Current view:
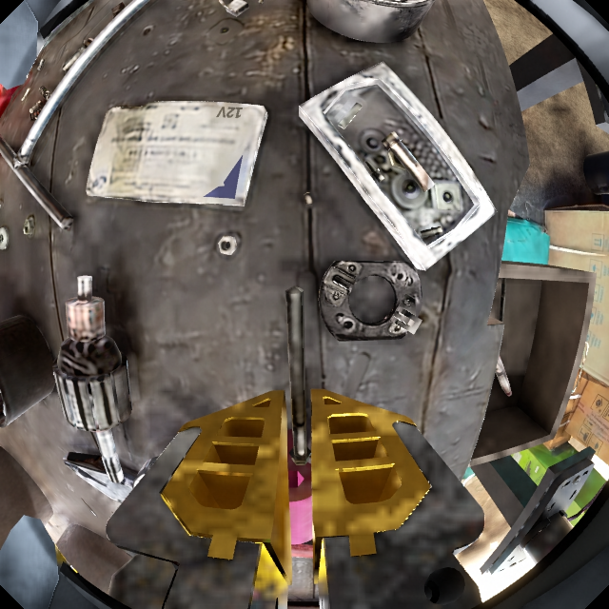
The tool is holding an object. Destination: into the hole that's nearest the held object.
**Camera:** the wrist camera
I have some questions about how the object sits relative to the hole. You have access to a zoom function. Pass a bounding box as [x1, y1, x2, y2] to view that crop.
[240, 400, 370, 530]
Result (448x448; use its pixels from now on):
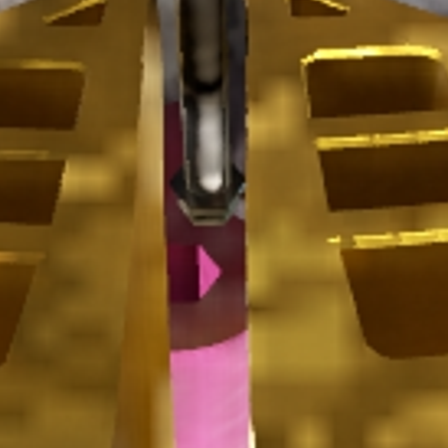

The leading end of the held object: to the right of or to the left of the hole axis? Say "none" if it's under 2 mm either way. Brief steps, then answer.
Leading end at (209, 204), hole at (174, 272)
Gap along the axis ≈ 10.2 mm
Pushed straight in, it lands at (210, 262)
Its miss has a component of 37.2 px to the right
Scale that way ≈ 8.32 px/mm
Offset = 37.2 / 8.32 = 4.5 mm
Answer: Right

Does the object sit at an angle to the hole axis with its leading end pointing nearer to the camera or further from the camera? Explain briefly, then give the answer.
Leading end at (209, 204)
20 mm back along its center line: (203, 89)
If it were straight, that would be at (205, 69)
The difference has a component of 18.3 px nearer to the camera
At about 5.49 px/mm, that's 18.3 / 5.49 = 3.3 mm
Its tail end leans asin(3.3 / 20) = 9° that way, so its leading end points further from the camera
Answer: Further

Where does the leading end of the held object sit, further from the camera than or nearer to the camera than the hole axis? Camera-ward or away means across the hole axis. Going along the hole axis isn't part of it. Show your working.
Leading end at (209, 204), hole at (174, 272)
Gap along the axis ≈ 10.2 mm
Pushed straight in, it lands at (210, 262)
Its miss has a component of 8.4 px further from the camera
Scale that way ≈ 5.71 px/mm
Offset = 8.4 / 5.71 = 1.5 mm
Answer: Further

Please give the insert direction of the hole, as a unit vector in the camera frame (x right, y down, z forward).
[0.01, 0.98, 0.21]

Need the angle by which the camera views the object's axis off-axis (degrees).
37 degrees
